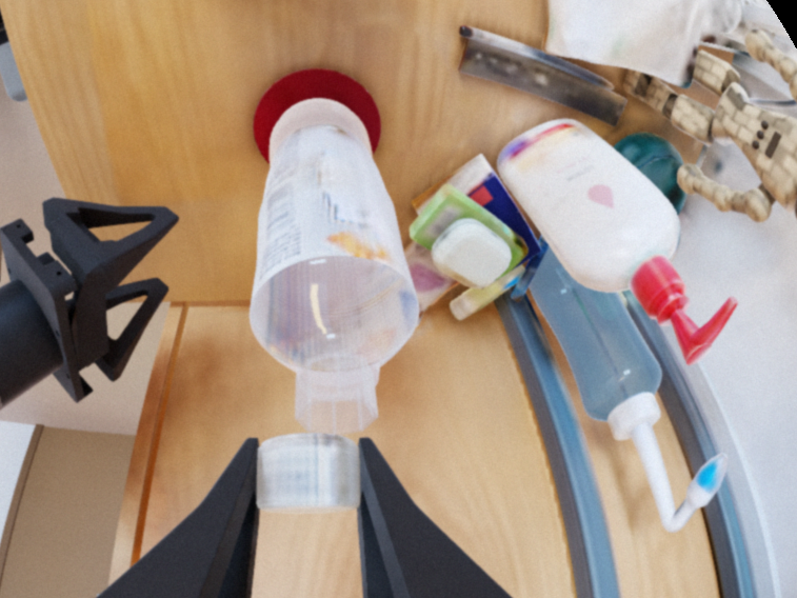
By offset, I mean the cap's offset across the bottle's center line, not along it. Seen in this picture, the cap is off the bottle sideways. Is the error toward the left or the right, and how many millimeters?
Toward the left, 8.3 mm
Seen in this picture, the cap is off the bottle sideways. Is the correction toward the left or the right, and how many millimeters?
Toward the right, 8.3 mm
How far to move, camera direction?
3.3 mm toward the camera.
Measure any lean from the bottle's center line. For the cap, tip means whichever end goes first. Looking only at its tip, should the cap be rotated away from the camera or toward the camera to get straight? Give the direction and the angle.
Away from the camera, 11°
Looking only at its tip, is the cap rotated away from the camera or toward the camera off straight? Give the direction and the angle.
Toward the camera, 11°
